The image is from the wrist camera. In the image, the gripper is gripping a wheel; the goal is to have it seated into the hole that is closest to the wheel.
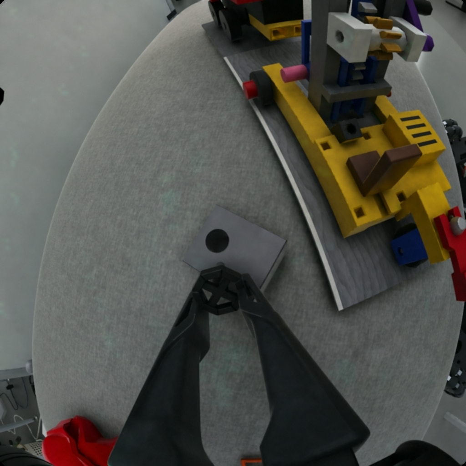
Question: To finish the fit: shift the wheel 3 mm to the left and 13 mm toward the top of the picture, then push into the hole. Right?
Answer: Not yet. Tilt the wheel's rear end 12 degrees to the left and 32 degrees toward the top of the picture, pivoting on its leading end. Then make that move, and push it straight in.
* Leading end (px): (220, 263)
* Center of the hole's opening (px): (217, 240)
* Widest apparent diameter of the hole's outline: 25 px
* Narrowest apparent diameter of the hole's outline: 23 px
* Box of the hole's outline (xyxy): [205, 229, 228, 252]
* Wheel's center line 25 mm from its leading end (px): (219, 290)
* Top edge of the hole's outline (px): (217, 228)
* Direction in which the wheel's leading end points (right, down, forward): [-0.04, -0.29, 0.95]
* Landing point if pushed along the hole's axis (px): (222, 264)
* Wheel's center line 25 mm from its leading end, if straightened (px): (203, 255)
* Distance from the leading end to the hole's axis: 13 mm
